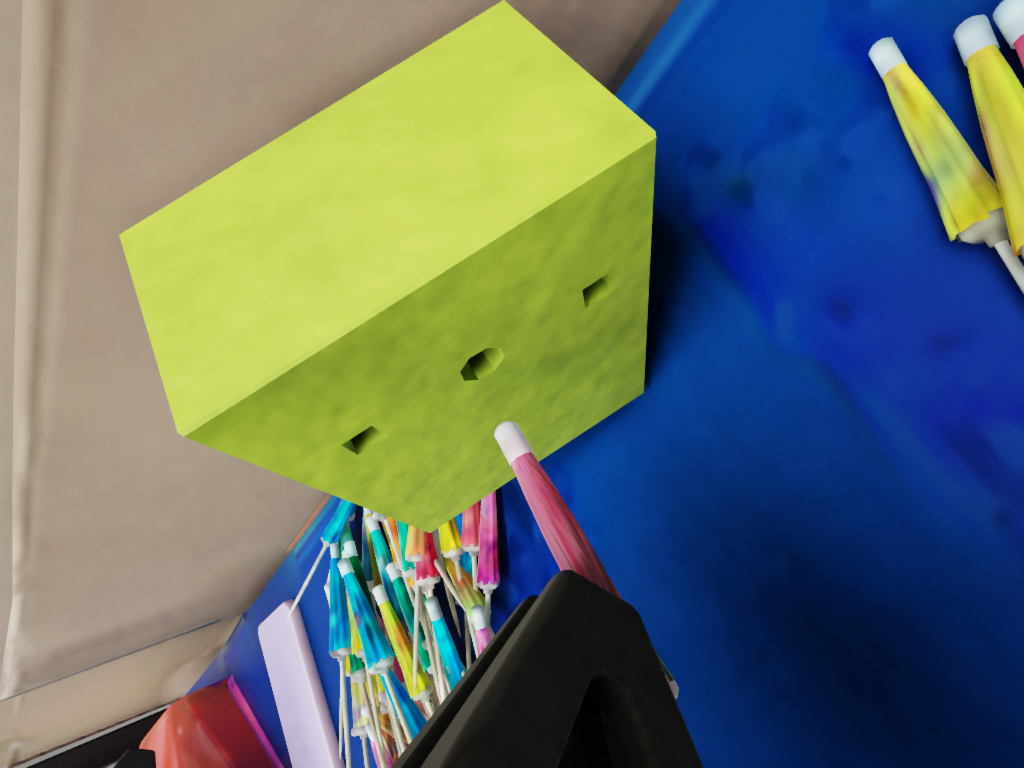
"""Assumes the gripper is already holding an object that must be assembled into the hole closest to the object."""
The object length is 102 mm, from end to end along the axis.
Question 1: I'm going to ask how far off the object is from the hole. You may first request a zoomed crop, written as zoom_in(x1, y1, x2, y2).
zoom_in(400, 300, 660, 560)
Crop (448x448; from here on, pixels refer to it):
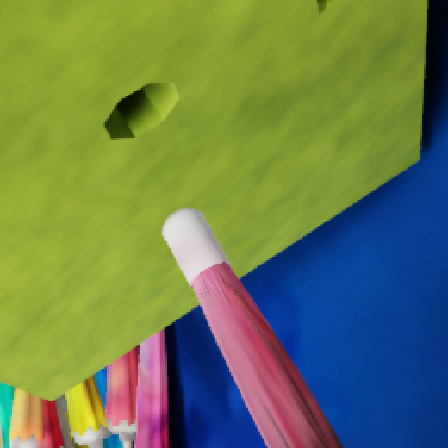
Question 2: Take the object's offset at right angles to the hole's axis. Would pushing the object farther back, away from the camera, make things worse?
Yes
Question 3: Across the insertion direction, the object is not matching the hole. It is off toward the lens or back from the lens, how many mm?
Back from the lens, 7.0 mm.
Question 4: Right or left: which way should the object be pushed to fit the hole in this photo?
It should be pushed to the right.
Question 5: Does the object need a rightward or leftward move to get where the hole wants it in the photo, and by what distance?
Rightward, 3.0 mm
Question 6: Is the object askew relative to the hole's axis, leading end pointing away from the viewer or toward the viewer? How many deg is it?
3° away
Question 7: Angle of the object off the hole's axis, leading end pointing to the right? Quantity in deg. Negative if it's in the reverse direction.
4
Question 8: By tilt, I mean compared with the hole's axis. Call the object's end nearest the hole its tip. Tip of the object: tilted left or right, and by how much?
Right by 4°
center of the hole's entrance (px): [142, 111]
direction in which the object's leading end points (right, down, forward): [-0.44, -0.76, 0.48]
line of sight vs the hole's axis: 61°
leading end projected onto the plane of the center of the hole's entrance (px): [135, 149]
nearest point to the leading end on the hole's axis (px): [187, 180]
